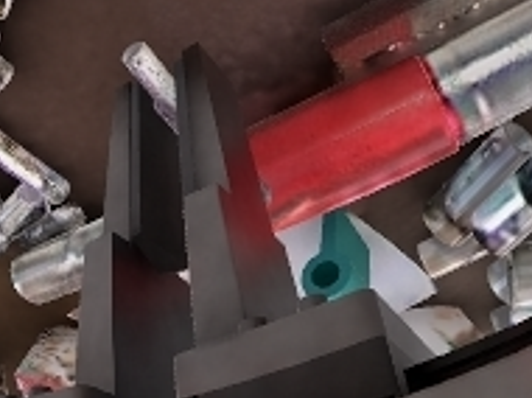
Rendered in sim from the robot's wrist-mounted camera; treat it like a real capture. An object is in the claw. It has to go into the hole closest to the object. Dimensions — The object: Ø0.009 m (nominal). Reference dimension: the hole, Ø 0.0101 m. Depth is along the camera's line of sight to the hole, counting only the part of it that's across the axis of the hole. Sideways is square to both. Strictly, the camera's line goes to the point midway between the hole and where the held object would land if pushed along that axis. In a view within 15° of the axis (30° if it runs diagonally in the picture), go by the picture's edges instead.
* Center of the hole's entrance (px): (325, 274)
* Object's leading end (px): (257, 200)
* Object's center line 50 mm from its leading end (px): (147, 69)
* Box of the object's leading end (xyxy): [243, 186, 272, 214]
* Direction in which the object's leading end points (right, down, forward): [0.50, 0.64, 0.58]
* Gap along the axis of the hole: 48 mm
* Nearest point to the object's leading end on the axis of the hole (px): (258, 193)
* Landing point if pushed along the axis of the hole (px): (324, 280)
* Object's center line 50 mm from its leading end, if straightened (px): (150, 70)
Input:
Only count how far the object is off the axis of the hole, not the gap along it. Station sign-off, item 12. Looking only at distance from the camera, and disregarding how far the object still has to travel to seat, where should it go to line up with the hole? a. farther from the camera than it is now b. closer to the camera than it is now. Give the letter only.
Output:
a
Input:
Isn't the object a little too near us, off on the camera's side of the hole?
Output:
Yes
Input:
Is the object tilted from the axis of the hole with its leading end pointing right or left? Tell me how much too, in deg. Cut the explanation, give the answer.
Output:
0 degrees
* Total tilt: 1 degree
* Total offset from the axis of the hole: 2 mm
